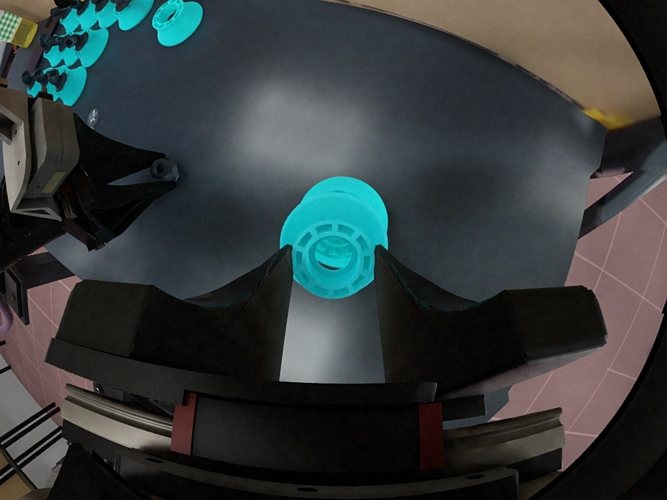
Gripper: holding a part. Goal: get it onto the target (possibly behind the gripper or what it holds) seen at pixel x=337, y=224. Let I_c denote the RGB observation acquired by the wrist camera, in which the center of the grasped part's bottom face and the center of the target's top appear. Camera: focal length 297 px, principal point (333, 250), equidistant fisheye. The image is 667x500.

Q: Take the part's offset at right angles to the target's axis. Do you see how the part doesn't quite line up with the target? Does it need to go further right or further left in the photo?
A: It needs to go further right.
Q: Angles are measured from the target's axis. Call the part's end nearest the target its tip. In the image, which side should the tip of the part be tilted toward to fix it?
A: Right
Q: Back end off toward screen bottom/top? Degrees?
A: Toward screen bottom, 10°
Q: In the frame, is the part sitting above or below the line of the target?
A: Below
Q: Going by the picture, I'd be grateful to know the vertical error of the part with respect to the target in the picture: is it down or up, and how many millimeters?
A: Down, 12.2 mm
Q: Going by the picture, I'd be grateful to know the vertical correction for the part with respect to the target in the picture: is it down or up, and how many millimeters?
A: Up, 12.2 mm
